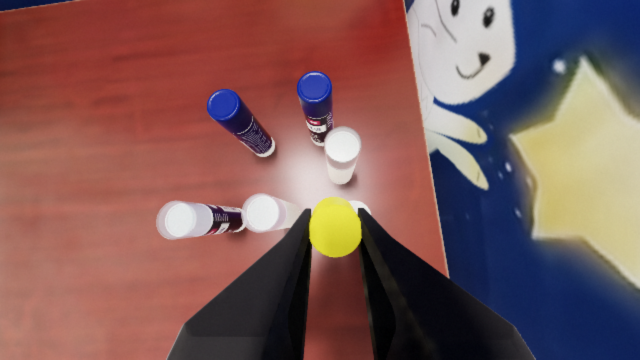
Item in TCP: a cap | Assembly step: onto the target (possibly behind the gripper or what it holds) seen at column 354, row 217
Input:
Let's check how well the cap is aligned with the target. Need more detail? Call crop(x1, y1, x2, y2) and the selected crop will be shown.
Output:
crop(260, 140, 390, 270)
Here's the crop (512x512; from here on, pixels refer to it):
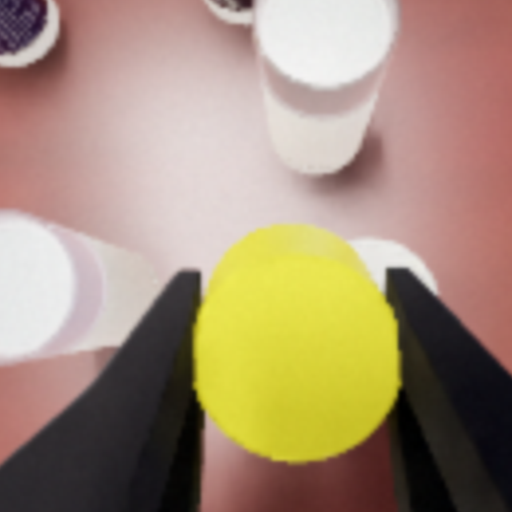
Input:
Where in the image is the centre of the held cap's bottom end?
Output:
(291, 308)
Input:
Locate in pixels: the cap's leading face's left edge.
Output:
(204, 309)
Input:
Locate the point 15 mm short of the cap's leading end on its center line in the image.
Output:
(294, 337)
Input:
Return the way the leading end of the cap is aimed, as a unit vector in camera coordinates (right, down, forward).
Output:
[0.04, -0.08, 1.00]
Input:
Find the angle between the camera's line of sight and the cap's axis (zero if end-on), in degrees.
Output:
14
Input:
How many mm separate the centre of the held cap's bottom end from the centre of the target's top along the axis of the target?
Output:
Hard to tell from nearly end-on: roughly 15 to 31 mm. A side view would settle it.
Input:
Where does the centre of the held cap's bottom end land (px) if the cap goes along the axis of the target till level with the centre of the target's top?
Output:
(292, 309)
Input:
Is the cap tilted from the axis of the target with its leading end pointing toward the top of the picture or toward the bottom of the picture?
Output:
Up
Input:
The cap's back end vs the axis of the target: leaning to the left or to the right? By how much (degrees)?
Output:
2° right
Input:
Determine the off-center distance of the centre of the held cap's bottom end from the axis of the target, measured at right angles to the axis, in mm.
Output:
12.8
